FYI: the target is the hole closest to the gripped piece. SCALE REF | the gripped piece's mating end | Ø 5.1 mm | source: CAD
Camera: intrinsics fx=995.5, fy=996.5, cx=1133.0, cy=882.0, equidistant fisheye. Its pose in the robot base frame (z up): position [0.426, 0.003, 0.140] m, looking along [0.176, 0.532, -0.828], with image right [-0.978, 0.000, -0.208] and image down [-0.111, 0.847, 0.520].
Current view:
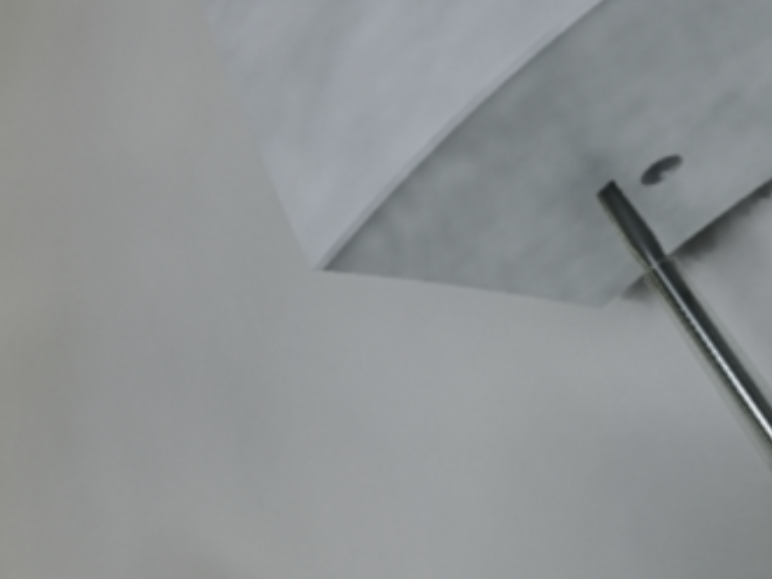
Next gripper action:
Tilt the gripped piece's tail end 3° to the left and 4° toward the viewer, pivoting on its leading end. Shift the gripped piece 6.9 mm to the right and 5.9 mm away from the viewer. Then push it straight in.
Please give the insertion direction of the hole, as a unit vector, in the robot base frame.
[0.50, -0.86, 0.00]
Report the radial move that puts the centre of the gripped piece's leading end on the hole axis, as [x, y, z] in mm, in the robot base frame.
[-2.6, -1.5, -8.5]
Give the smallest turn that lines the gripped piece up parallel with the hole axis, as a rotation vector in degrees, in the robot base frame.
[4, 2, -1]
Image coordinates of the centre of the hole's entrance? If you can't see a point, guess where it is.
[661, 170]
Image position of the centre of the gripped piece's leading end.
[604, 187]
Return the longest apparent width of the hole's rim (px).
48 px
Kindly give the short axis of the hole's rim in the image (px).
19 px
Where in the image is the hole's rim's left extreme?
[641, 183]
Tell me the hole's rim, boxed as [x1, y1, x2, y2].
[640, 155, 682, 185]
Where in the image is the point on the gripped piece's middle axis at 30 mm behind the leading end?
[731, 372]
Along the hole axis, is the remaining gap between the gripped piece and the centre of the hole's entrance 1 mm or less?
Yes
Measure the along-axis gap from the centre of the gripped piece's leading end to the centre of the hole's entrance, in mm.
0.7 mm
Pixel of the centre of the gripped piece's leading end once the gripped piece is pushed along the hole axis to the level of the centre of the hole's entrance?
[602, 183]
